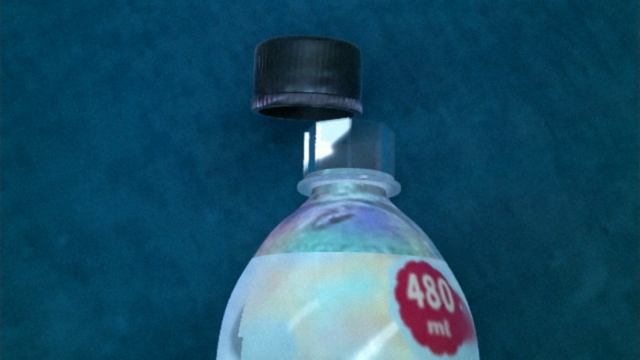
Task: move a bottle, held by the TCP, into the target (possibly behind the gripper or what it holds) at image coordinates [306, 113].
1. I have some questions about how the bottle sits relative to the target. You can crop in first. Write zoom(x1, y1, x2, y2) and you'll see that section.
zoom(180, 20, 520, 360)
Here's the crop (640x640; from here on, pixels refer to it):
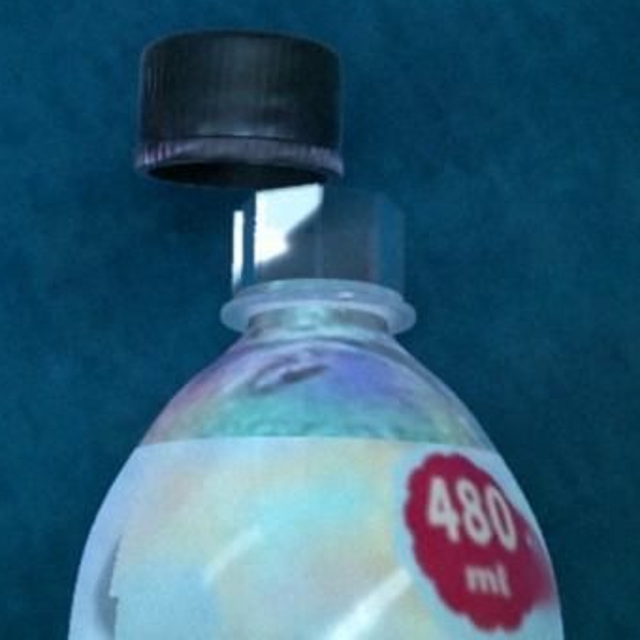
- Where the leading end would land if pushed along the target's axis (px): (319, 182)
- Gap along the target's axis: 4.6 mm
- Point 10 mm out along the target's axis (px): (236, 242)
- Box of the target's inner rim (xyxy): [147, 162, 327, 188]
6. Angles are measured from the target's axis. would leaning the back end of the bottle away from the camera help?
yes
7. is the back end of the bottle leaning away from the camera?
no
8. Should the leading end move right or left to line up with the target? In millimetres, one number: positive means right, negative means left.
-12.4
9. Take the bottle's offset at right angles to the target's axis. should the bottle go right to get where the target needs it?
no
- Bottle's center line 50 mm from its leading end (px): (314, 544)
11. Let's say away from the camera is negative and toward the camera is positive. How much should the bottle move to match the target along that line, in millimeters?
+4.6 mm
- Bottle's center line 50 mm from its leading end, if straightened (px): (309, 538)
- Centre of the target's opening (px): (238, 176)
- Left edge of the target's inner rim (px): (146, 173)
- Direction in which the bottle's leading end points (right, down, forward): [0.02, -0.97, 0.24]
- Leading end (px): (318, 212)
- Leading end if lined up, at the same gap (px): (237, 206)
